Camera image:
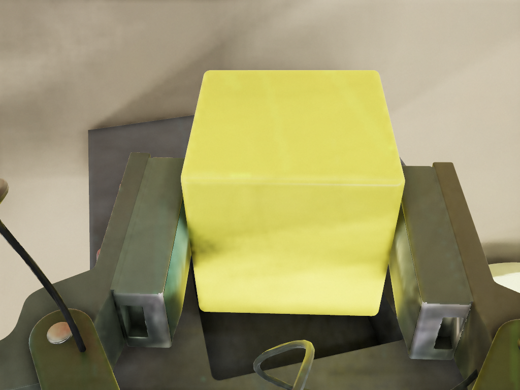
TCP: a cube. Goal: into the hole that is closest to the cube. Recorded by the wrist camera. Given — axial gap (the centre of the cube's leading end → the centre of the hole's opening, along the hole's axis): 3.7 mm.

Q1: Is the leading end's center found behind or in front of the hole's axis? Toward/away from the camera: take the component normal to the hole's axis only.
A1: Behind
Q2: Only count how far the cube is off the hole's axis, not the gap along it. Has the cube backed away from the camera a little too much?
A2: Yes
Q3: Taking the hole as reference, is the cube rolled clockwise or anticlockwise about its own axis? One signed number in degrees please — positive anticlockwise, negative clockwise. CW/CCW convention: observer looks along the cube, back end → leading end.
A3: -16
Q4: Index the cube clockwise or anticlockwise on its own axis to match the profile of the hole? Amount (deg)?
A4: Anticlockwise, 16°
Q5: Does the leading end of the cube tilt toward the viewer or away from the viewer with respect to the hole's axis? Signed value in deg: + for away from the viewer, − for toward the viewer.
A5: 1
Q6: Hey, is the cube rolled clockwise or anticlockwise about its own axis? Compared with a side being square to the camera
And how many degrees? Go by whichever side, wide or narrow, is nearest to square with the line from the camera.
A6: Anticlockwise, 1°
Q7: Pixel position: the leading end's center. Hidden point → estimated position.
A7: (288,251)
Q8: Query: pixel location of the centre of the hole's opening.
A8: (286,284)
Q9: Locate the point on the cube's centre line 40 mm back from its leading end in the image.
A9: (290,146)
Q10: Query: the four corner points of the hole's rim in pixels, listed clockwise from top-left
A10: (184,239), (340,211), (407,338), (213,382)
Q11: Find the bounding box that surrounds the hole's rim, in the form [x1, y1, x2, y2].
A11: [184, 211, 407, 382]
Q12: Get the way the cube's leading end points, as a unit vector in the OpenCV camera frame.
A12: [0.02, 0.75, 0.66]
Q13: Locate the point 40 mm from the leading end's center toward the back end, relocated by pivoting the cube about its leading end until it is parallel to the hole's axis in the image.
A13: (290,144)
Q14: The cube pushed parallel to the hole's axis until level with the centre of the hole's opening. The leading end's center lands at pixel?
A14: (288,259)
